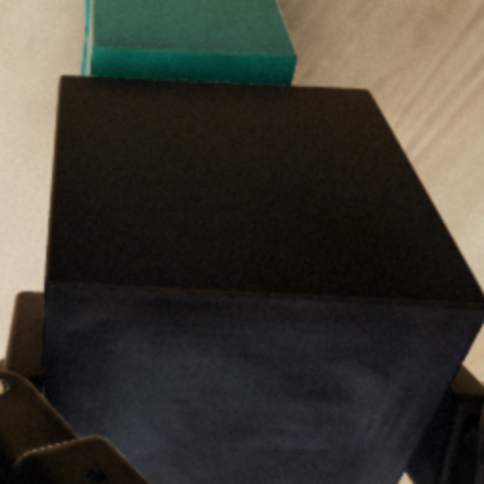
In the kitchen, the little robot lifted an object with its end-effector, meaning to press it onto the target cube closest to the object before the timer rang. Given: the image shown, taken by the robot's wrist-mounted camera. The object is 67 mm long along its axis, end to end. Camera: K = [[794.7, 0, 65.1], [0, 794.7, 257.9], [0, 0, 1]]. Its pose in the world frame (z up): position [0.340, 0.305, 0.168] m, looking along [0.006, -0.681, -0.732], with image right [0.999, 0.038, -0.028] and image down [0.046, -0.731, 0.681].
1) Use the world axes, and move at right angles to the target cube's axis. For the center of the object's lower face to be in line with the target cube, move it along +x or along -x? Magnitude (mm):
4.1 mm -x
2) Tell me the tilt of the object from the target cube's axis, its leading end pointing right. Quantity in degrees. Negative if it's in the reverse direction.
-1
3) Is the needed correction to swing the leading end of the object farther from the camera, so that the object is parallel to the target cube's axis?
No
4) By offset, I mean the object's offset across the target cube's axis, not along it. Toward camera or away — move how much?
15.1 mm toward the camera.
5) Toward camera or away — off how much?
15.1 mm away from the camera.
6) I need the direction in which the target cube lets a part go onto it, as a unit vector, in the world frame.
[0.00, 0.00, -1.00]
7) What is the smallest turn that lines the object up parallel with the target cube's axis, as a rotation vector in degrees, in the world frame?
[3, 0, 0]
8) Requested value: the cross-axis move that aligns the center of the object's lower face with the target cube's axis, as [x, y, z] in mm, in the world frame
[-4.1, 14.5, 0.0]
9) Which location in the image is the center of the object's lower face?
(191, 206)
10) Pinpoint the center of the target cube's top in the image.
(181, 141)
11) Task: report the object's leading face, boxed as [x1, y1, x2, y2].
[49, 72, 370, 313]
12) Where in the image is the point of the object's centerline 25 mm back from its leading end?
(203, 276)
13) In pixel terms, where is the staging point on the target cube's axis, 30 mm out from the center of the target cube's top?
(192, 225)
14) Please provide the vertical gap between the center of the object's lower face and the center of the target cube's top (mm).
5.8
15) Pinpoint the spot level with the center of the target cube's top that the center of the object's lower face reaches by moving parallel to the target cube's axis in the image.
(189, 191)
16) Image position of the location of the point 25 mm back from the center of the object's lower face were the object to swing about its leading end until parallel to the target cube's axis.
(202, 280)
